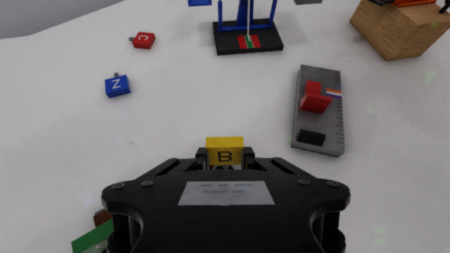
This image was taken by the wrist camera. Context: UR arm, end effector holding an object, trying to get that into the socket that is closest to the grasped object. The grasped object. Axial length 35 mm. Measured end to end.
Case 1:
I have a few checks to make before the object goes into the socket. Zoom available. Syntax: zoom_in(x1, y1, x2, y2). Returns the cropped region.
zoom_in(180, 110, 280, 210)
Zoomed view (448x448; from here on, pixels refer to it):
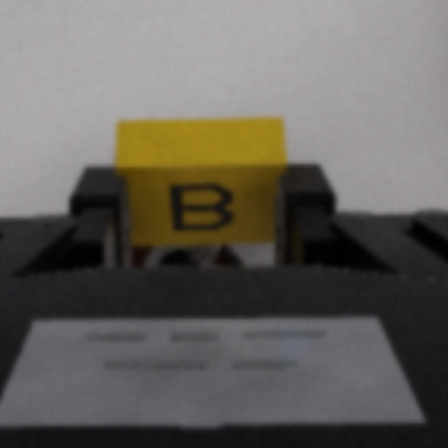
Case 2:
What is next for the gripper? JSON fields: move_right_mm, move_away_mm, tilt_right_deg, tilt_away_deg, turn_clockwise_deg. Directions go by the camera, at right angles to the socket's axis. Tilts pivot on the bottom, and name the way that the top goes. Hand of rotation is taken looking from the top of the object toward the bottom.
{"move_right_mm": -4.4, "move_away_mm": -0.3, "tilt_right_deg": 1, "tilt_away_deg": -10, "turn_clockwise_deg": 0}
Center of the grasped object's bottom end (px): [203, 253]
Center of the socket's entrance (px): [179, 272]
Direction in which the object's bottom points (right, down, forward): [0.01, 0.65, 0.76]
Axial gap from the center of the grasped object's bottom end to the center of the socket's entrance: 9.3 mm
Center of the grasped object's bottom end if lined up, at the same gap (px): [179, 255]
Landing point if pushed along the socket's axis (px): [203, 270]
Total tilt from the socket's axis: 10°
